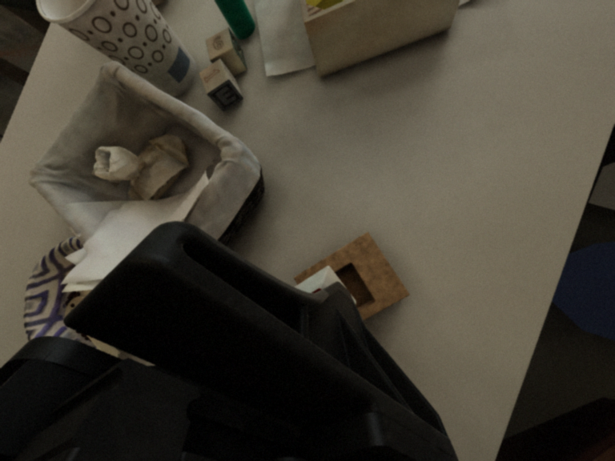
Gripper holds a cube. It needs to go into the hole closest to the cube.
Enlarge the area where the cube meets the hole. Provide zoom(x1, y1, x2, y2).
zoom(290, 210, 440, 360)
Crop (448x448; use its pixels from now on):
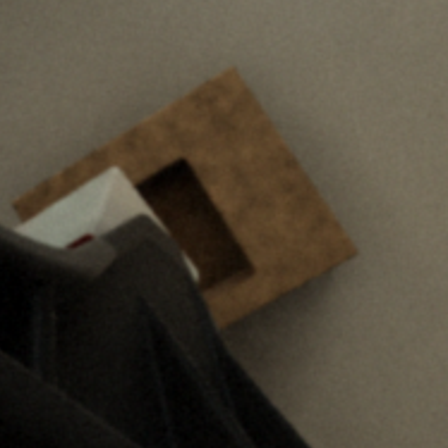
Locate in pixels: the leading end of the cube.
[103, 252]
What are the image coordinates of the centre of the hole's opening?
[162, 246]
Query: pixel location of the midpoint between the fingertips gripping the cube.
[88, 267]
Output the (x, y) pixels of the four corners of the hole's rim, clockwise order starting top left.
[74, 221], [183, 155], [257, 273], [141, 338]
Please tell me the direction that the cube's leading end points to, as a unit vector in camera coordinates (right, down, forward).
[0.23, -0.23, 0.94]
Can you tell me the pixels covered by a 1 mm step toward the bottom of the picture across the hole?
3.9
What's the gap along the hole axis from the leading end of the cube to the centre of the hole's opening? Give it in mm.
Hard to tell when looking along the axis: about 20 to 41 mm. A look from the side would settle it.
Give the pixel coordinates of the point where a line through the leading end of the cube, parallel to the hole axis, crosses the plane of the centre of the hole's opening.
[128, 232]
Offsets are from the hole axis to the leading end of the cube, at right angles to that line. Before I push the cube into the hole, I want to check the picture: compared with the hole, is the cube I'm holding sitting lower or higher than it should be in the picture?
higher
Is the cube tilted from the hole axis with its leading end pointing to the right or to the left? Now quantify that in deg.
Hard to tell from this view: somewhere between 18° left and 12° right. A closer look or another angle would help.
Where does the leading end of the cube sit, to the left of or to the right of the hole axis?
Left
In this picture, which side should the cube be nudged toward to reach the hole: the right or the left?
It should be nudged toward the right.
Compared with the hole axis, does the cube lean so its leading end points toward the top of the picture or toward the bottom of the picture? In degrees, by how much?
Can't tell exactly from this view: probably between 41° up and 11° up. A closer look or another angle would help.
